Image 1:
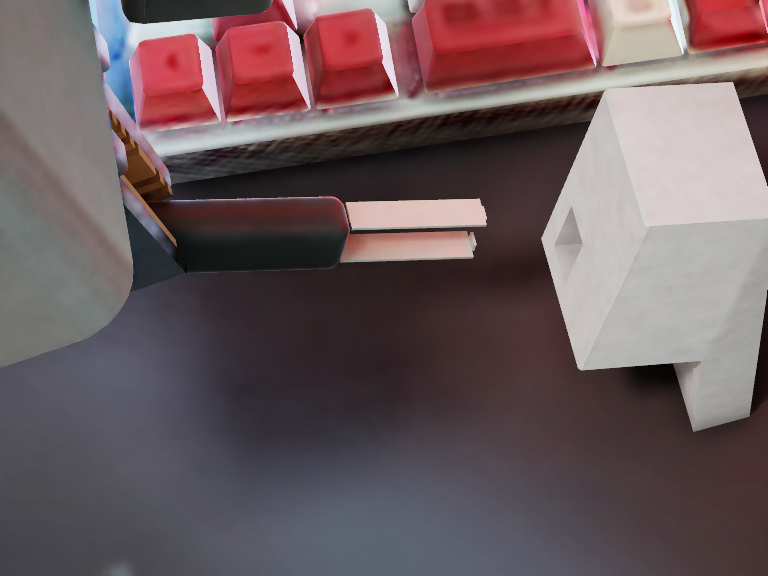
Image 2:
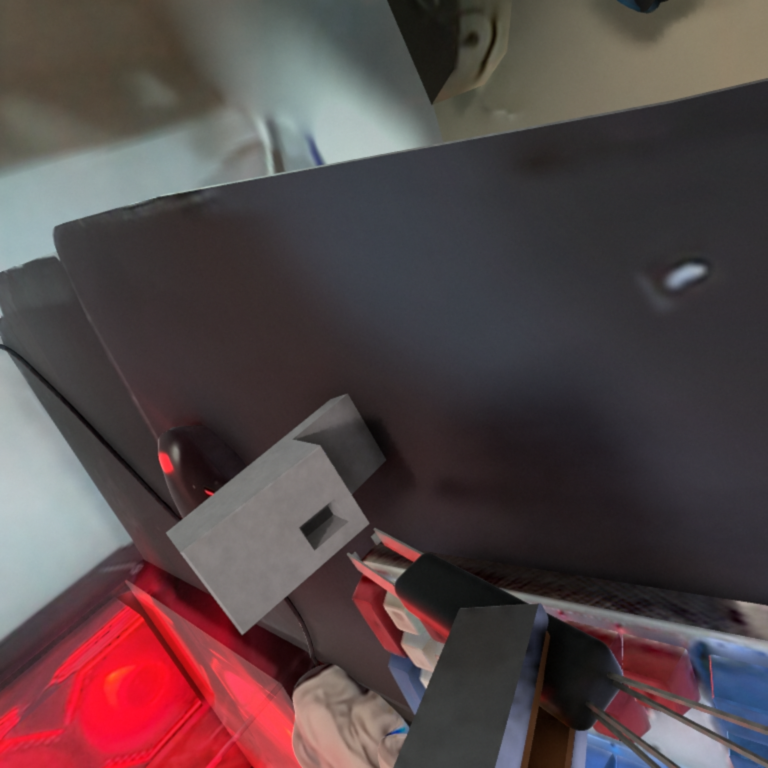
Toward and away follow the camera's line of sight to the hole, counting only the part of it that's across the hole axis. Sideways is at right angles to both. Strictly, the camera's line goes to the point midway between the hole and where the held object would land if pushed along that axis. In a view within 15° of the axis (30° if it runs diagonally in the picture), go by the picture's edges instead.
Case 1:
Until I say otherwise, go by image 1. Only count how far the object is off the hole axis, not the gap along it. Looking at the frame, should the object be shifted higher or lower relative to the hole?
Lower

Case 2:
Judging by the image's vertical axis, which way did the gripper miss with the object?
Up

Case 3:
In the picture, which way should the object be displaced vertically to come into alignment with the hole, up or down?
Down

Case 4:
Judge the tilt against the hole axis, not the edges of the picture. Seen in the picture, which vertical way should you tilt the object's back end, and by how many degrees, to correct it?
Down, 2°

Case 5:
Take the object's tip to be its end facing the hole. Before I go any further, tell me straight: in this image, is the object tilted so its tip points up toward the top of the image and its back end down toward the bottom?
No

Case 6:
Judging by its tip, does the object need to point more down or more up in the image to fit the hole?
up

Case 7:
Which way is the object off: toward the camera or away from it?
Away from the camera, 6 mm.

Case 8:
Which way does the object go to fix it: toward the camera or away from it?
Toward the camera, 6 mm.

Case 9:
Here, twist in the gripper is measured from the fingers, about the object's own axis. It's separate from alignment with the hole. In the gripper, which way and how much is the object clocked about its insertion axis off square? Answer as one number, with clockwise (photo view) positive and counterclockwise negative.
-3°

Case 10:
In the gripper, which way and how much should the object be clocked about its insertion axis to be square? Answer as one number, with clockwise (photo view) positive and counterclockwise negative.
3°

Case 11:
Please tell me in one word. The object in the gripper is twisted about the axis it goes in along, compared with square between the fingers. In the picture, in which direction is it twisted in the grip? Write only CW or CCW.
CCW
